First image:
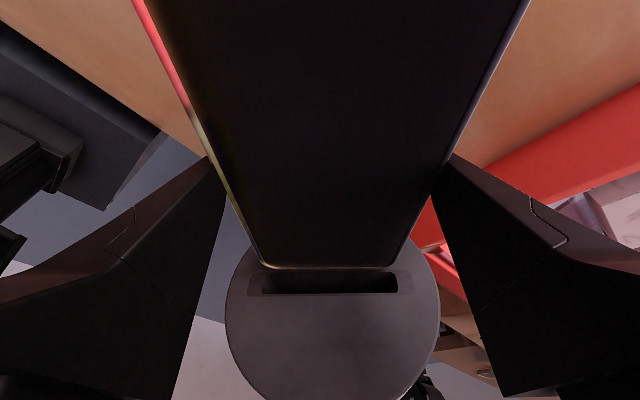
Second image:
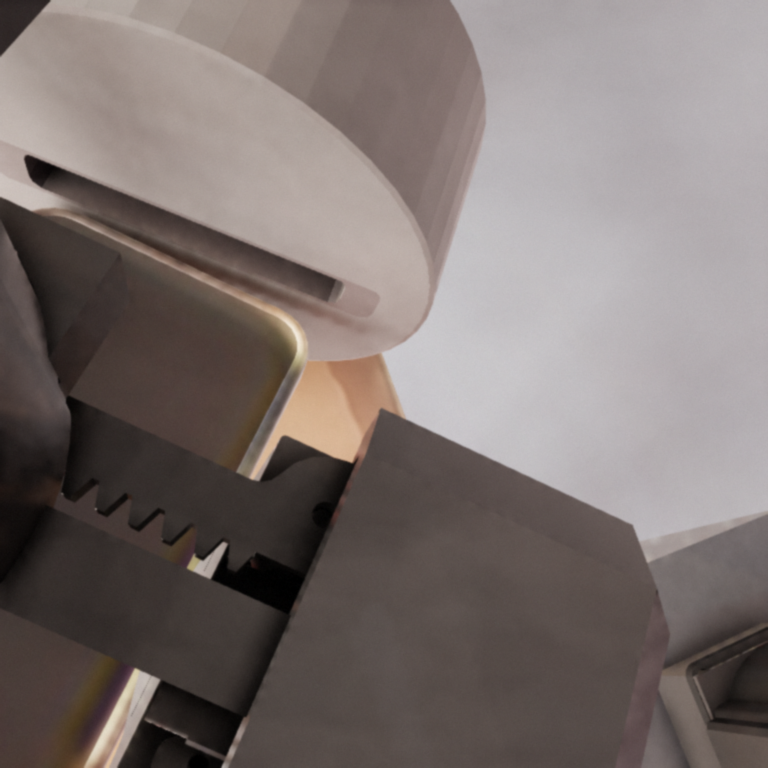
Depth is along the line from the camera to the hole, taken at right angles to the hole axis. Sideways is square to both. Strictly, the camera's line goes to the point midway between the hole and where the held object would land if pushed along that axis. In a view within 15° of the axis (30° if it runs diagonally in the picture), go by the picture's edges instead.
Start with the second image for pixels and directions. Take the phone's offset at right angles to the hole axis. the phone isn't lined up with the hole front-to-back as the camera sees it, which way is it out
back, away from the camera
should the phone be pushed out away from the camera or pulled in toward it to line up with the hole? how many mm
pulled in toward the camera, 11.3 mm
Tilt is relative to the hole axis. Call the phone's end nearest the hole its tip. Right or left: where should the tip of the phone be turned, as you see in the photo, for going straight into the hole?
left
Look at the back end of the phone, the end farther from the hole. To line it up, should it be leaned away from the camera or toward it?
Away
